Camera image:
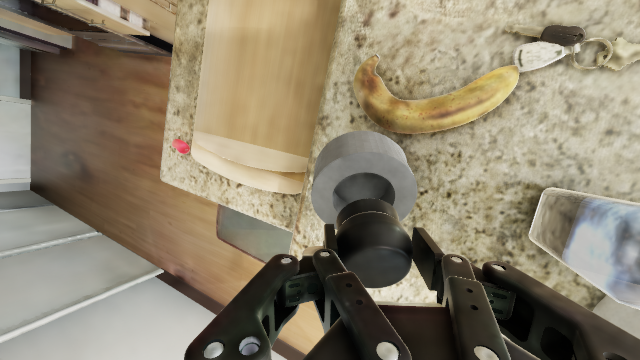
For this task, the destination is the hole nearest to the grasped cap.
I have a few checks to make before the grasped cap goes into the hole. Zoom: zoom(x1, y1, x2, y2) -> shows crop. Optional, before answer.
zoom(270, 140, 440, 310)
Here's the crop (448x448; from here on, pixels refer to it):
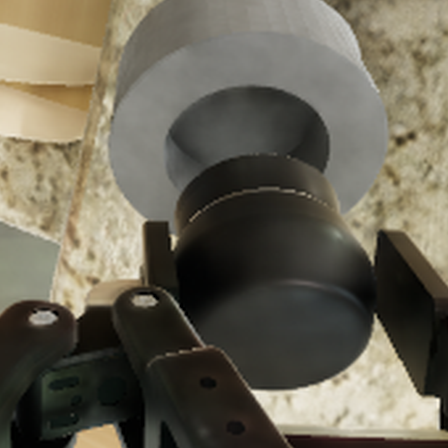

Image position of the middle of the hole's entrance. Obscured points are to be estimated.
(245, 155)

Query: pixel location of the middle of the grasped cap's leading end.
(255, 217)

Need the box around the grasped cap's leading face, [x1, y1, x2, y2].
[174, 153, 338, 272]

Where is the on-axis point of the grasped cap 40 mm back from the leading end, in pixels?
(277, 333)

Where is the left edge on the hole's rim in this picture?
(164, 166)

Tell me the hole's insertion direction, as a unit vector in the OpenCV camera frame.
[0.05, -0.56, 0.82]

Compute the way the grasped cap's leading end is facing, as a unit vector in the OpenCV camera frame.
[0.04, -0.55, 0.84]

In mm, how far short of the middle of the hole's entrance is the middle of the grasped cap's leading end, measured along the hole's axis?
35 mm

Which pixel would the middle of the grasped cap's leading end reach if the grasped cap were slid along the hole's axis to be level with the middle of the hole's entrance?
(243, 143)

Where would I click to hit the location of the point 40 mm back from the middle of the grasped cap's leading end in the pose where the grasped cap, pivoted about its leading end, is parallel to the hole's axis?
(274, 335)

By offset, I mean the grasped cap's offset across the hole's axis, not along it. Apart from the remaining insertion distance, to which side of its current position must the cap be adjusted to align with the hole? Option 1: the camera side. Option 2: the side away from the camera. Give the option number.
2

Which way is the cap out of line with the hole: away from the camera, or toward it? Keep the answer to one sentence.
It is out of line toward the camera.
